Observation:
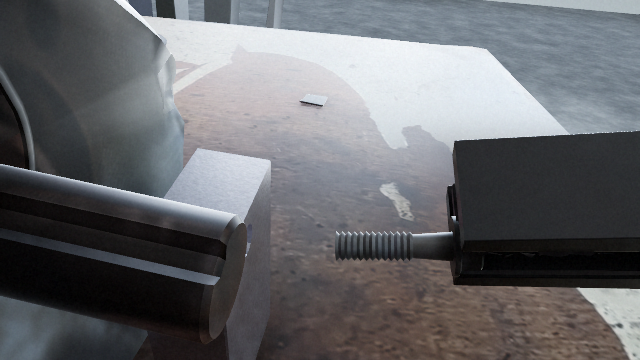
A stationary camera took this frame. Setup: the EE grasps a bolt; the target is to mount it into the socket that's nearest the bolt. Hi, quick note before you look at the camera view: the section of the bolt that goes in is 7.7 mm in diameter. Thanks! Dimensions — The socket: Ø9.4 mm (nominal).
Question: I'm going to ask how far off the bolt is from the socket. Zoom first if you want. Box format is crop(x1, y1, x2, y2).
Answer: crop(190, 90, 460, 360)
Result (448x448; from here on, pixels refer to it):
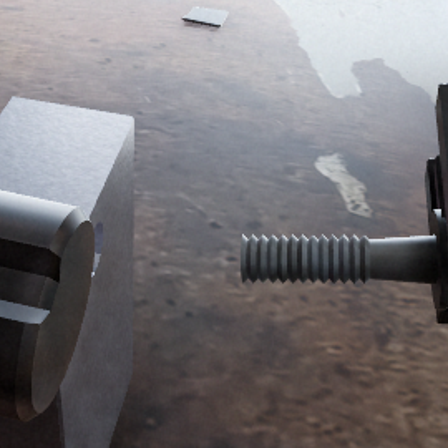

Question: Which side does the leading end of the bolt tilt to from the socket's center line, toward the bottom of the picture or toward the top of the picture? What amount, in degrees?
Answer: Down, 10 degrees

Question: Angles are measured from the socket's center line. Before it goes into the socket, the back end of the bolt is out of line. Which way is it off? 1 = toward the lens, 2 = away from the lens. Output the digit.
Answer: 1

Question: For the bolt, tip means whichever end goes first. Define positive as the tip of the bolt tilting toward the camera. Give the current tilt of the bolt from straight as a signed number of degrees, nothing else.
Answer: -4

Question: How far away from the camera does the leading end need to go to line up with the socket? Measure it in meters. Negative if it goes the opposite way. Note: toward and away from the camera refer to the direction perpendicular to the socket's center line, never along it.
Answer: -0.0009

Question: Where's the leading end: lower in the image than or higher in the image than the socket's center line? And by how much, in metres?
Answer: Higher, 0.0029 m

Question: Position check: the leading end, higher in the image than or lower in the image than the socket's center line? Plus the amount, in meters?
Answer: Higher, 0.0029 m
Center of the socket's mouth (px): (94, 250)
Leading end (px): (243, 258)
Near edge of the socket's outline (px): (88, 249)
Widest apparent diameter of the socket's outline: 59 px
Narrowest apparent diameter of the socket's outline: 13 px
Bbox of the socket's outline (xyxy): [85, 221, 103, 279]
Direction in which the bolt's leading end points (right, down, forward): [-0.99, 0.02, 0.15]
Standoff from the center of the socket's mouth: 0.0240 m
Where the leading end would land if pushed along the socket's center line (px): (99, 232)
